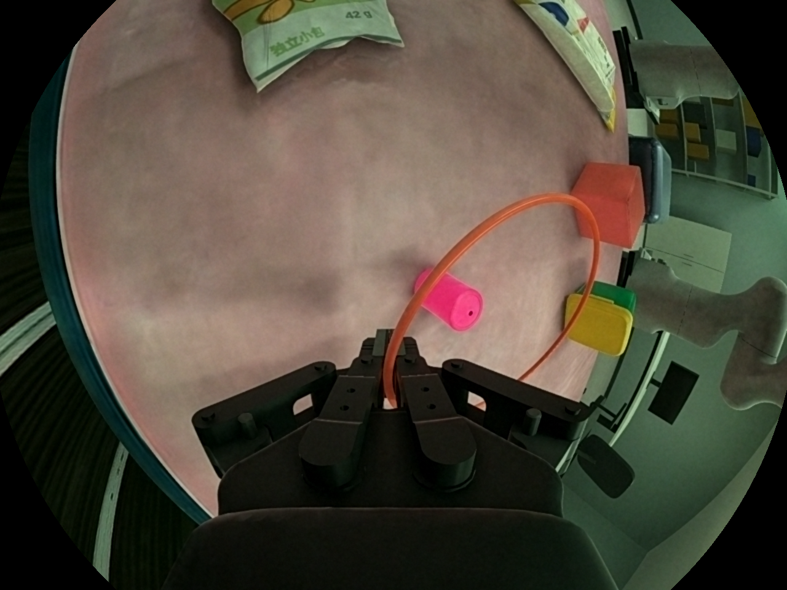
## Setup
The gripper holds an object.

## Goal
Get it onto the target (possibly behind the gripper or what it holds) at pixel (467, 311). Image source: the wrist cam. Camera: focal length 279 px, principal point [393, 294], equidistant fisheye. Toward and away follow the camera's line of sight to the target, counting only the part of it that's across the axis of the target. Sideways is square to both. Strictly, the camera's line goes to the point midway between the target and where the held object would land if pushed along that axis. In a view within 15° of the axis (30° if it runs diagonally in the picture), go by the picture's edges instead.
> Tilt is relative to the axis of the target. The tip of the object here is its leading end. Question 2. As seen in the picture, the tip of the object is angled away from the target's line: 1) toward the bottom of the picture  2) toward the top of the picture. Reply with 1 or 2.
2

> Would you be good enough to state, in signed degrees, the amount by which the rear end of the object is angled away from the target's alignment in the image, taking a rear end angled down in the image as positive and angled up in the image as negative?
+14°

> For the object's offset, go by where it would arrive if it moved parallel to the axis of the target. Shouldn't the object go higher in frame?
No
